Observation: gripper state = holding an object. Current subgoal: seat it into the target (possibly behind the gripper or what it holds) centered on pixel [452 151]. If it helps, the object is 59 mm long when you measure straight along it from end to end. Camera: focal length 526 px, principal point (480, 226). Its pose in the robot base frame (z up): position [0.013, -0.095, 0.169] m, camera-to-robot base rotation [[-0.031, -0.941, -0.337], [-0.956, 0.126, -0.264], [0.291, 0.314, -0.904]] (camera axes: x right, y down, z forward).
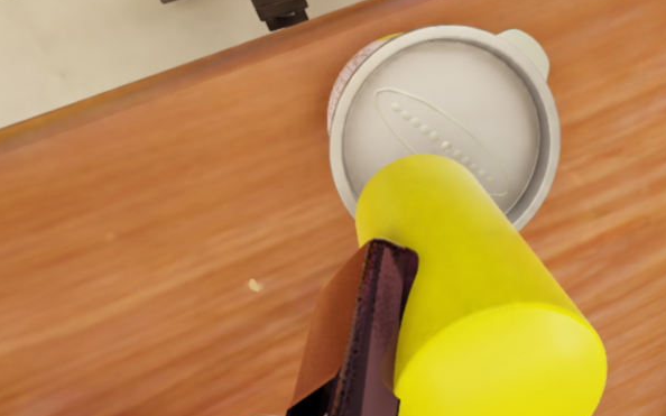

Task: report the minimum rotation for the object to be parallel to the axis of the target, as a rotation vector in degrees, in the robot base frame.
[1, 7, 0]
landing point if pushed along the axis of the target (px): (402, 185)
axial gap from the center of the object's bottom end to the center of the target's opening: 28 mm

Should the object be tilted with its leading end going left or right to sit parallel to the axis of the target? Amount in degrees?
left, 1°

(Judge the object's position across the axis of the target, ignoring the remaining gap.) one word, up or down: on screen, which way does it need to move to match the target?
up

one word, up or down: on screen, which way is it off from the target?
down
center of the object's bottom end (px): (422, 216)

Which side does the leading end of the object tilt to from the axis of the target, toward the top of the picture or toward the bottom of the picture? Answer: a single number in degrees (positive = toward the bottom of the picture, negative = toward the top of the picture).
-7
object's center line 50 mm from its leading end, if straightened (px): (489, 320)

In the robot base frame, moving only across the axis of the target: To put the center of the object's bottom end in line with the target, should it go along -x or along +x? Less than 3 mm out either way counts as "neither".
+x
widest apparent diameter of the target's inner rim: 214 px
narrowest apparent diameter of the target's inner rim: 204 px

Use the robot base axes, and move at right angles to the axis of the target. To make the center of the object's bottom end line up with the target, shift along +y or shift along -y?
-y

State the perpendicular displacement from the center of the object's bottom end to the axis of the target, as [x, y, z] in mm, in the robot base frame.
[8.4, -14.5, 0.0]

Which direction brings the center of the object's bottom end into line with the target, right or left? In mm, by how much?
right, 14 mm
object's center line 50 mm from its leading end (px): (483, 356)
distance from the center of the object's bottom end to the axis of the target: 17 mm
